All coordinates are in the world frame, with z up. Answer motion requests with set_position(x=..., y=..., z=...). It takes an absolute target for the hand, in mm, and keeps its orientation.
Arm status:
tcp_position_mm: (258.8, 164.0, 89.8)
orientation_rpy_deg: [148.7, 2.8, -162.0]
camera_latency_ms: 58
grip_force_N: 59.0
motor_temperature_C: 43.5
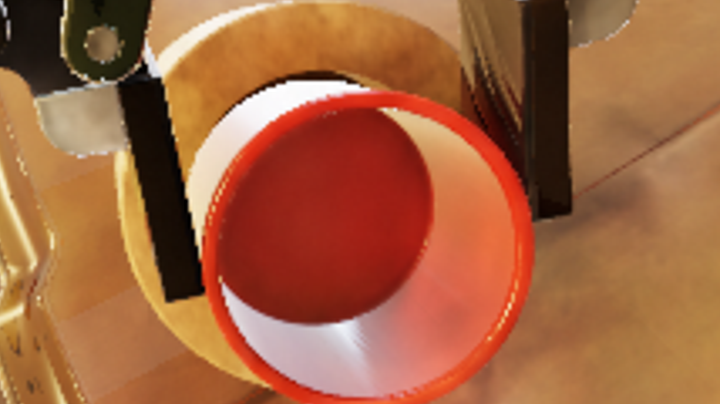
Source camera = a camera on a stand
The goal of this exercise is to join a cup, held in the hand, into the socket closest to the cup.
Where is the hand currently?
(258.8, 164.0, 89.8)

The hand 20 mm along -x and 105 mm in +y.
set_position(x=238.8, y=269.0, z=89.8)
